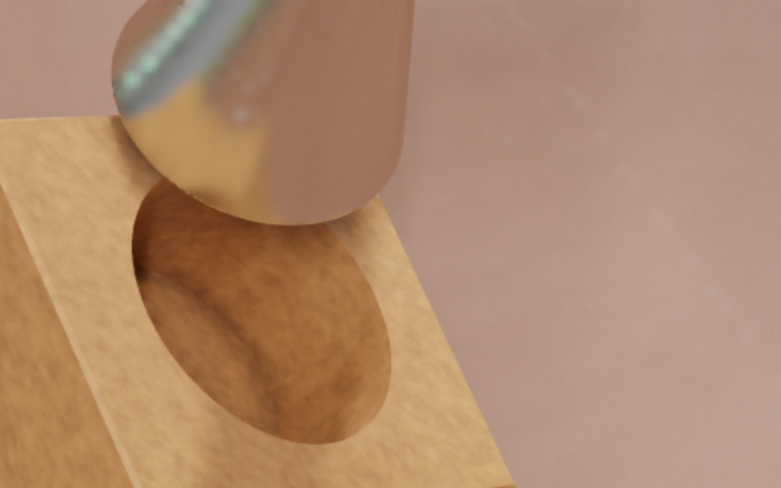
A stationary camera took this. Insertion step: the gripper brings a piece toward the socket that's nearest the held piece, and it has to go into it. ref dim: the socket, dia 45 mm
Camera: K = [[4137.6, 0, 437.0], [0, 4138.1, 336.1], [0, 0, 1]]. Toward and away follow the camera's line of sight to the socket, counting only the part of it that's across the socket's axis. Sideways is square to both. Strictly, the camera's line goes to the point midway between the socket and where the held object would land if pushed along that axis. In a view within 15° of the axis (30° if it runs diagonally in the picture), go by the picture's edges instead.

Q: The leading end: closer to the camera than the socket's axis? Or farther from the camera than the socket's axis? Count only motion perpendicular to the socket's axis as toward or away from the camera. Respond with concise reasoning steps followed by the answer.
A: Leading end at (258, 101), socket at (264, 303)
Gap along the axis ≈ 8.9 mm
Pushed straight in, it lands at (221, 134)
Its miss has a component of 79.2 px farther from the camera
Scale that way ≈ 4.41 px/mm
Offset = 79.2 / 4.41 = 18.0 mm
Answer: Farther
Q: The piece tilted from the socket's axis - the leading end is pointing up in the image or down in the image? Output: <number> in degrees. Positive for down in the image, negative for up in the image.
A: 14
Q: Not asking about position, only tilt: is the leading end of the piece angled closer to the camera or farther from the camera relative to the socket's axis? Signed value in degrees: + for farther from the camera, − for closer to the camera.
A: 13
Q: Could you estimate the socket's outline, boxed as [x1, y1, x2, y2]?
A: [131, 166, 391, 443]
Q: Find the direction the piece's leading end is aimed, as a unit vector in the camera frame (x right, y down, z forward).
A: [-0.33, 0.55, 0.77]
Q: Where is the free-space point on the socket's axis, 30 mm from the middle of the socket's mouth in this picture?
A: (394, 192)
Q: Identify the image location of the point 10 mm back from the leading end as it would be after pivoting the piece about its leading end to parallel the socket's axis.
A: (300, 63)
